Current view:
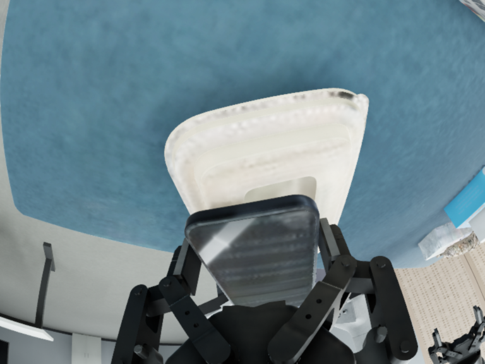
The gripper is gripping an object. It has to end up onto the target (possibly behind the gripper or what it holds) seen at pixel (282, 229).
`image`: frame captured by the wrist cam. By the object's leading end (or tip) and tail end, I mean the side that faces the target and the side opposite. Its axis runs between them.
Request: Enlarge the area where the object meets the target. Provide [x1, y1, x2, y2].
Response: [90, 74, 380, 364]
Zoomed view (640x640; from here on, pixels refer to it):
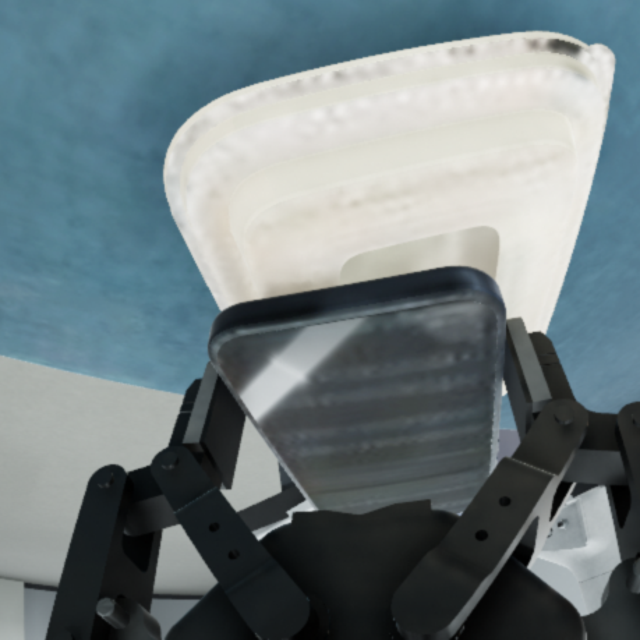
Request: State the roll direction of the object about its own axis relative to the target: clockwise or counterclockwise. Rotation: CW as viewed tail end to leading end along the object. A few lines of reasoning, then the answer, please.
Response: Across its leading end, its midline runs from [281, 442] to [494, 414]
Matched to the target, that would run from [279, 440] to [493, 416]
So it's rolled about 3° counterclockwise
So: counterclockwise
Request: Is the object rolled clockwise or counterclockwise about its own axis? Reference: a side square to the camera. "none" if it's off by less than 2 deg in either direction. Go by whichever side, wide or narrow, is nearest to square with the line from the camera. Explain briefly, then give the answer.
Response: Across its leading end, its midline runs from [281, 442] to [494, 414]
Square to the camera, that would run from [278, 438] to [493, 419]
So it's rolled about 5° counterclockwise
So: counterclockwise
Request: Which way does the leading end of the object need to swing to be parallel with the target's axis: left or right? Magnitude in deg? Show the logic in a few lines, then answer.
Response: Leading end at [386, 431]
10 mm back along its center line: [388, 454]
If it were straight, that would be at [391, 455]
The difference has a component of 3.0 px left
At about 2.66 px/mm, that's 3.0 / 2.66 = 1.1 mm
Its tail end leans asin(1.1 / 10) = 6° that way, so its leading end points right
So: left, 6 deg
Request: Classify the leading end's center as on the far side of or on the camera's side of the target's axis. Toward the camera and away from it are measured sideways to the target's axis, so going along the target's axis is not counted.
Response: far side
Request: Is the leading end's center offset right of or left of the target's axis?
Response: left
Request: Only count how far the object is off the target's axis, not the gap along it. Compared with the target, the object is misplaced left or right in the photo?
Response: Left
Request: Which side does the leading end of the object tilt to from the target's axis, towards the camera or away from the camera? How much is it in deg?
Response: away, 8 deg
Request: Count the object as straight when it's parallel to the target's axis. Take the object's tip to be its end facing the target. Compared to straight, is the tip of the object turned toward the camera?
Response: No
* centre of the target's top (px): [423, 343]
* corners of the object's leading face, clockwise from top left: [195, 302], [500, 253], [488, 491], [328, 512]
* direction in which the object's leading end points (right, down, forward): [-0.02, -0.66, 0.75]
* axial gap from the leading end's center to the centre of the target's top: 17.3 mm
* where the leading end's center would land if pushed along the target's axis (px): [377, 392]
